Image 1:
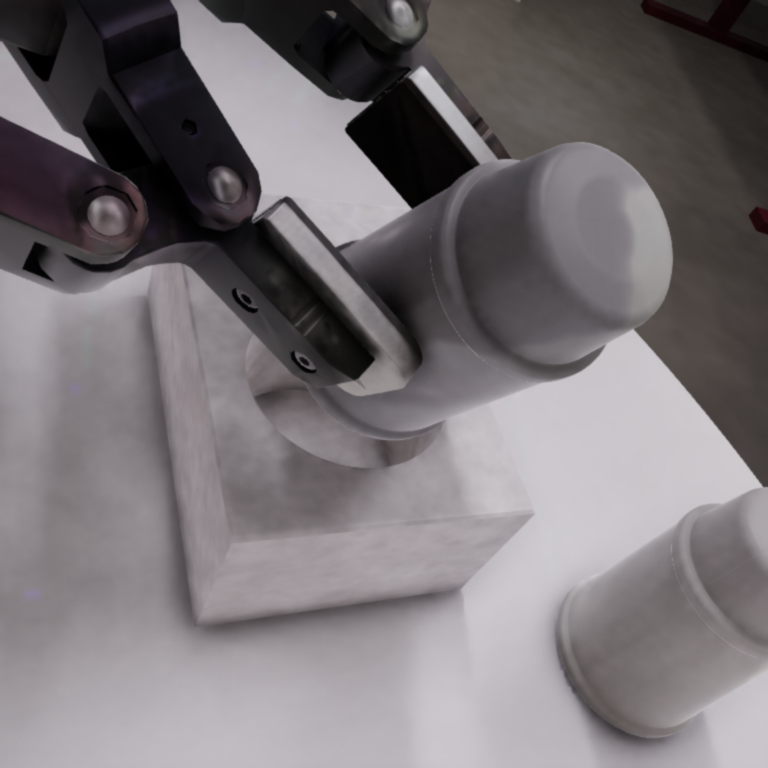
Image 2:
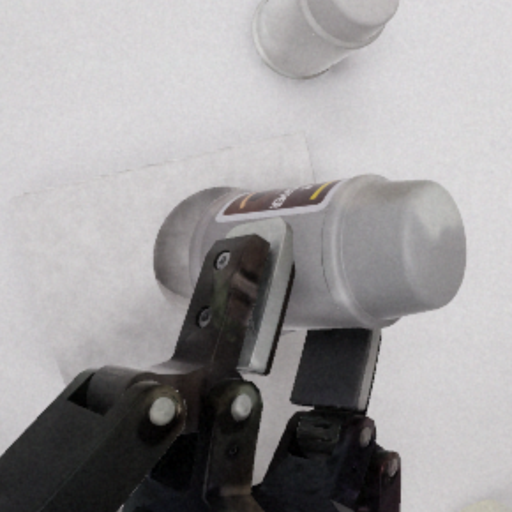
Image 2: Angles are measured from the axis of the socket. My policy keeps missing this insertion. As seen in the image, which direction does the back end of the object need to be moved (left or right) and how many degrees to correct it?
Left, 24 degrees

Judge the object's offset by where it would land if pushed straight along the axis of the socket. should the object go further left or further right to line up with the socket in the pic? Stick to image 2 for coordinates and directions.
further left

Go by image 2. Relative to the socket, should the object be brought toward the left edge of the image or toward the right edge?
It should be brought toward the left edge.

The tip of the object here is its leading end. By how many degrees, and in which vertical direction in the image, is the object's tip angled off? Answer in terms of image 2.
9° down

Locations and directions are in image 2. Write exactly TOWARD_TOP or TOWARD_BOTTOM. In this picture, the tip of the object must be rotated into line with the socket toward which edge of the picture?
TOWARD_TOP

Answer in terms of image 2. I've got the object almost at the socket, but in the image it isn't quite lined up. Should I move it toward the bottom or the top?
bottom

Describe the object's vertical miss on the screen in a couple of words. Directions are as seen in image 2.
Too far up
